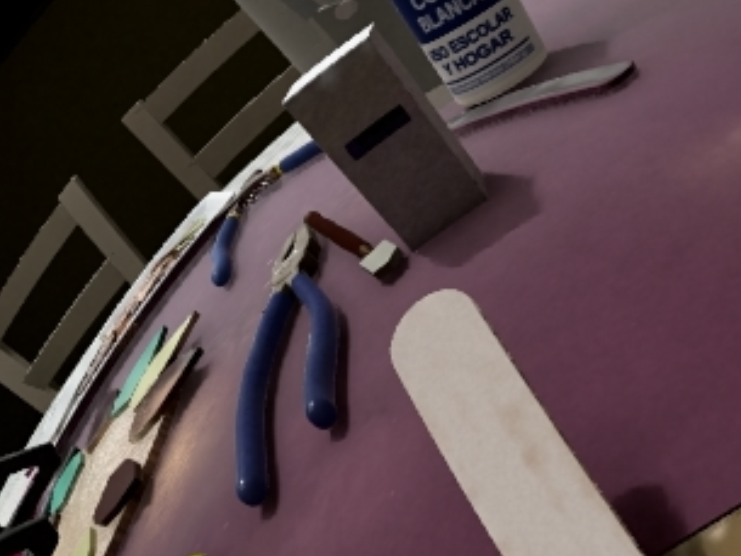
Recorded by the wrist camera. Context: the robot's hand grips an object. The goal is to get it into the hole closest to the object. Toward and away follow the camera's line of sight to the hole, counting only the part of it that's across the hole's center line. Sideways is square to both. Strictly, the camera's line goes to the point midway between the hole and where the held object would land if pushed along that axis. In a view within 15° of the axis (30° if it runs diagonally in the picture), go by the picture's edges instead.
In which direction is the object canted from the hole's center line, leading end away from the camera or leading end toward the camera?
Toward

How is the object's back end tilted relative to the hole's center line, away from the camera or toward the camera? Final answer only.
Away

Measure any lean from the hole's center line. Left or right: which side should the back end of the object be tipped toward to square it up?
Left

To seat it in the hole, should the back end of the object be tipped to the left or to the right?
left

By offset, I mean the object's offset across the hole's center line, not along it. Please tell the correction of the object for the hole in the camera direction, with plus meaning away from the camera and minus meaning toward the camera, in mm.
+8.4 mm

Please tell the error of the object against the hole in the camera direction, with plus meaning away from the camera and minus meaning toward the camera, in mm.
-8.4 mm
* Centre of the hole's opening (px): [377, 132]
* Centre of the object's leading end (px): [419, 307]
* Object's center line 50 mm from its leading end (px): [529, 489]
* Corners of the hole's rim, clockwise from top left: [345, 145], [398, 105], [409, 120], [357, 159]

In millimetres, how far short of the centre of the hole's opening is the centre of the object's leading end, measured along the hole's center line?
Unclear from this far: about 139 to 170 mm. A closer look would help.
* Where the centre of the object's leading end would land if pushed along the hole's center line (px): [412, 109]
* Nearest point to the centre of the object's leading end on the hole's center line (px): [361, 350]
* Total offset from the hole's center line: 15.0 mm
